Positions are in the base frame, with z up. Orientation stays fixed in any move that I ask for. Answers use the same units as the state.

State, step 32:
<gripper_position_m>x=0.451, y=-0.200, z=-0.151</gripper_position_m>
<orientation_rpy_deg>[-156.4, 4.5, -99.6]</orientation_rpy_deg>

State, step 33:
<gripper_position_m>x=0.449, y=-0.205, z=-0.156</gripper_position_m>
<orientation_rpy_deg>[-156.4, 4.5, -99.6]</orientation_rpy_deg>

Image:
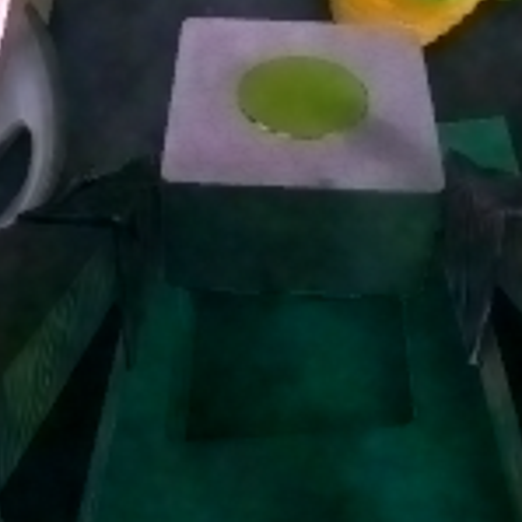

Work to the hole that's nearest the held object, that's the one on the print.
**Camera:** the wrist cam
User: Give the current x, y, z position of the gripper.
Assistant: x=0.449, y=-0.205, z=-0.156
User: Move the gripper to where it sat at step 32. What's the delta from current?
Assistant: x=0.002, y=0.005, z=0.005
